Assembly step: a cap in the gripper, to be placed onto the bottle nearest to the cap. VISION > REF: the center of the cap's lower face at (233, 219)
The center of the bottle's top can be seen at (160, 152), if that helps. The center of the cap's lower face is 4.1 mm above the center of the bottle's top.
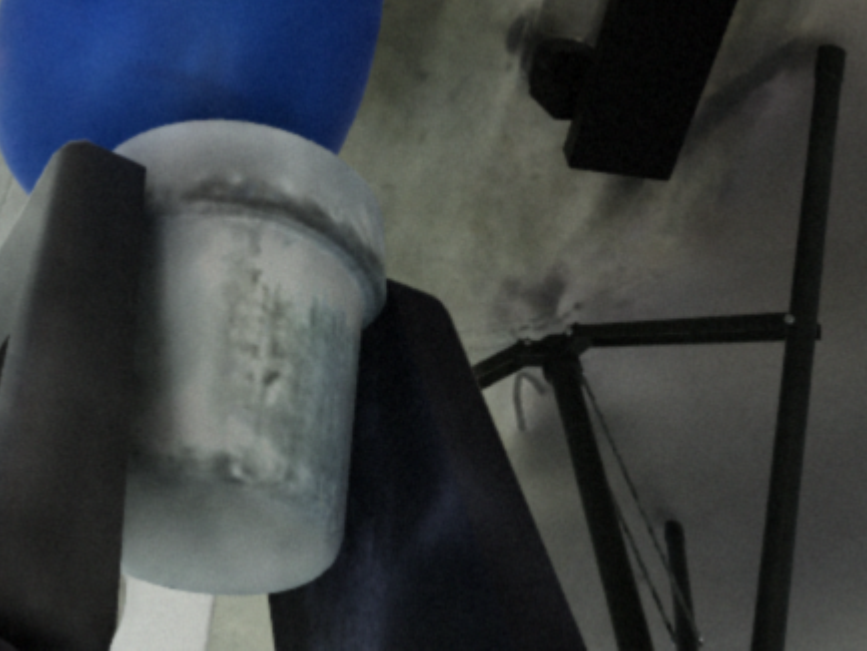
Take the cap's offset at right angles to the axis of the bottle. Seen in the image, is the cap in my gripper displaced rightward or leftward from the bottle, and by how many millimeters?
Rightward, 7.2 mm
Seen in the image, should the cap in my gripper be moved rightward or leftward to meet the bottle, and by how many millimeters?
Leftward, 7.2 mm
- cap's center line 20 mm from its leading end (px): (203, 466)
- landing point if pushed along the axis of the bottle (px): (237, 185)
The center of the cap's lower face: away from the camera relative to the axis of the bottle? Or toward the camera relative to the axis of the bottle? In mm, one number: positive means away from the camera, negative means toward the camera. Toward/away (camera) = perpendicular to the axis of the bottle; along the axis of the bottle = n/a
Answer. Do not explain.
2.3
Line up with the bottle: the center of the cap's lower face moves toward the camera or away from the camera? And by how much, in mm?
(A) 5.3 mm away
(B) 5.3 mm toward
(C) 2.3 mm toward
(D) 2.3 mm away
C
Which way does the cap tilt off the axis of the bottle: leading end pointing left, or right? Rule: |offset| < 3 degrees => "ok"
ok
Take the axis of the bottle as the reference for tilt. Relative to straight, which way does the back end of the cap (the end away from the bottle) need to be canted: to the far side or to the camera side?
Camera side
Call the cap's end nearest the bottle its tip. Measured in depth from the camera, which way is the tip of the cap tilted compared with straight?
Toward the camera
